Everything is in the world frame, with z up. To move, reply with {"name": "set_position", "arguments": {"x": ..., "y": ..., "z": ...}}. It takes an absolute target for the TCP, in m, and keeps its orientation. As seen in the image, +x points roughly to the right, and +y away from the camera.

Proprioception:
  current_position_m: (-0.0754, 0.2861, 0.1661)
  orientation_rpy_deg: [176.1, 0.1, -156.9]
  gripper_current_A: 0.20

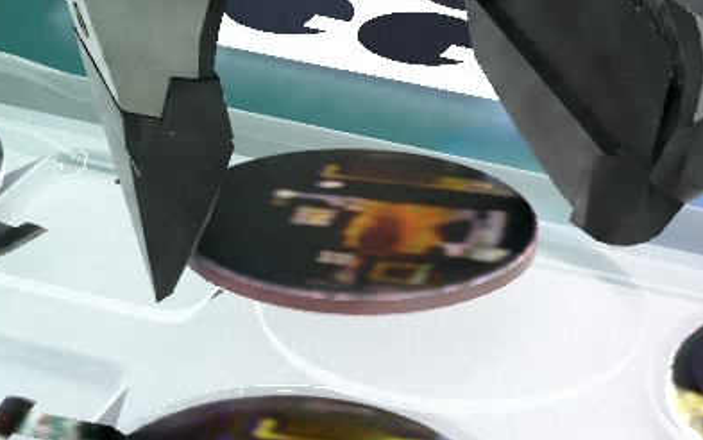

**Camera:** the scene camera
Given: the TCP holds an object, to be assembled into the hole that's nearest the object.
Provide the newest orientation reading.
[176.1, 0.1, -156.9]
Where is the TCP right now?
(-0.0754, 0.2861, 0.1661)
